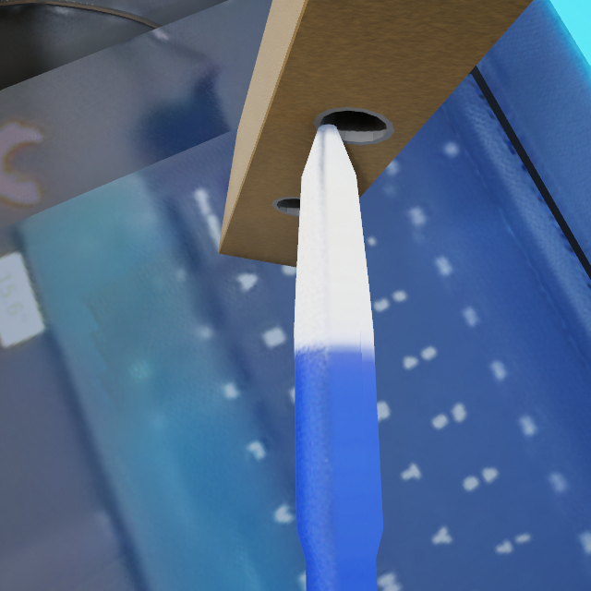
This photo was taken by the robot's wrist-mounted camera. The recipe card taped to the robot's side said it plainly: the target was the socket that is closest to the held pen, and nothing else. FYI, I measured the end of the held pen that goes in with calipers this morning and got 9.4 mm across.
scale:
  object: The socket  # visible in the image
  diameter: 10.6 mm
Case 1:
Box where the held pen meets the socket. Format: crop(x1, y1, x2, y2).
crop(220, 60, 480, 320)
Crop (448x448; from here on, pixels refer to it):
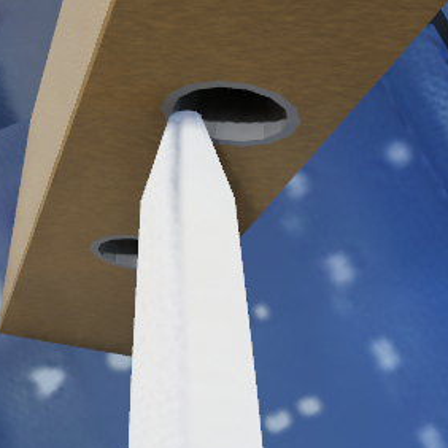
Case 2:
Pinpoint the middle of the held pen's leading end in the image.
(185, 118)
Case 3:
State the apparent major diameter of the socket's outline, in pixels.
116 px
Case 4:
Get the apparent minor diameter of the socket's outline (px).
52 px
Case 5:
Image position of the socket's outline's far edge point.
(226, 140)
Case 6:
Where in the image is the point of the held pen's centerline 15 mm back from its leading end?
(190, 273)
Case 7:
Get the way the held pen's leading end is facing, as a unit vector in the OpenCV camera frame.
[-0.02, -0.97, 0.23]
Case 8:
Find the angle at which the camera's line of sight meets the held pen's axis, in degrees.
63 deg
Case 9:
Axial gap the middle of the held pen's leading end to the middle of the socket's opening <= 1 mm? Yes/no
Yes
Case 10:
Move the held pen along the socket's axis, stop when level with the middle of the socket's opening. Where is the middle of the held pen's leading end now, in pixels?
(186, 111)
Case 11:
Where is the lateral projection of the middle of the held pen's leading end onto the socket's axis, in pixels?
(229, 121)
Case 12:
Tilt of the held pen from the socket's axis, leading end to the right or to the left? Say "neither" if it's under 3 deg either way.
Left
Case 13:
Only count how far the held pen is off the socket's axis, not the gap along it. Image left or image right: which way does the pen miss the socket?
Image left
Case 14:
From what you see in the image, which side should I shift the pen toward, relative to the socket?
The right
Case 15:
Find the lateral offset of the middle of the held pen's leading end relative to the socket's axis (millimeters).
4.1 mm
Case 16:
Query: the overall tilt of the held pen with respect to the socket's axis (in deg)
8 deg
